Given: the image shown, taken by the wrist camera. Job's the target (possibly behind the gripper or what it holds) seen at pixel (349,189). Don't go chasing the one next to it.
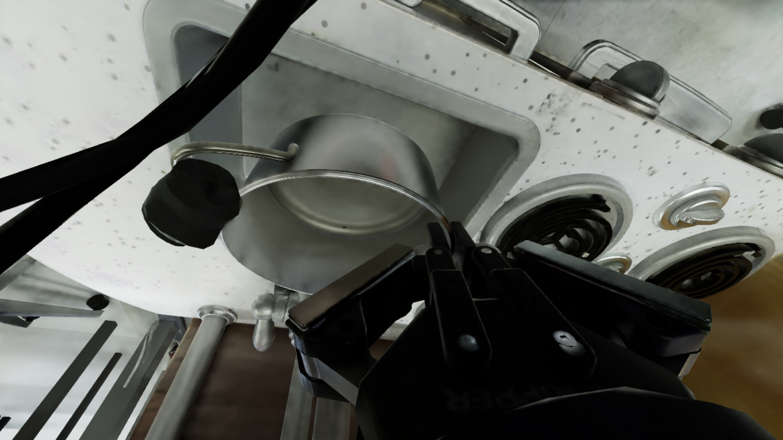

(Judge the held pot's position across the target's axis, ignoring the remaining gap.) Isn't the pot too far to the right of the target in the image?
Yes
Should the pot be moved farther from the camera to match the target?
Yes
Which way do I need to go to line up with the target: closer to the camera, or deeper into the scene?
Deeper into the scene.
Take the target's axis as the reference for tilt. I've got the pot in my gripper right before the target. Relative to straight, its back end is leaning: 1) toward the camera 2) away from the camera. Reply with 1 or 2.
2
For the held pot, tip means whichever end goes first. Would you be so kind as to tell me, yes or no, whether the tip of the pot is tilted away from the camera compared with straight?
No
